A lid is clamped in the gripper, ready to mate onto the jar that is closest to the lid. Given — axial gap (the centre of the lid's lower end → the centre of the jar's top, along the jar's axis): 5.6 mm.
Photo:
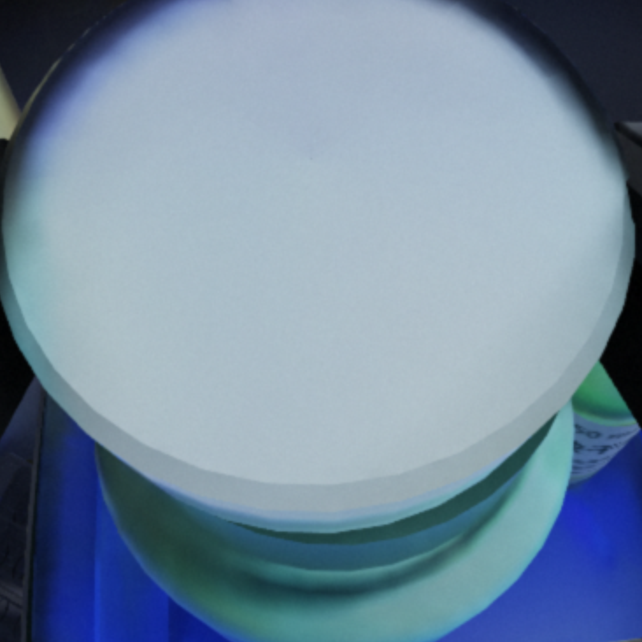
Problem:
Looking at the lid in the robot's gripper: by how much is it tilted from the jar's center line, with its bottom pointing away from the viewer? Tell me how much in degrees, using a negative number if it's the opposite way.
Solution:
7

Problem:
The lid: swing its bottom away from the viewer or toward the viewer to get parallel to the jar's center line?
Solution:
Toward

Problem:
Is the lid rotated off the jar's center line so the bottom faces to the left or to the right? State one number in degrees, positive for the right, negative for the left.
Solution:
0

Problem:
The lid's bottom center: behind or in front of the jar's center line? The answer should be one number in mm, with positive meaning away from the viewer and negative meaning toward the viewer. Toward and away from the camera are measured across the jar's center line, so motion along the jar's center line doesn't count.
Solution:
3.8
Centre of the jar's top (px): [336, 300]
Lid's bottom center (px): [314, 250]
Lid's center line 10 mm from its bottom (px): [312, 208]
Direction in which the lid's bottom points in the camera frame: [-0.03, 0.42, 0.91]
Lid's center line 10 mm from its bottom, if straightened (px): [312, 199]
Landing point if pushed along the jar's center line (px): [315, 274]
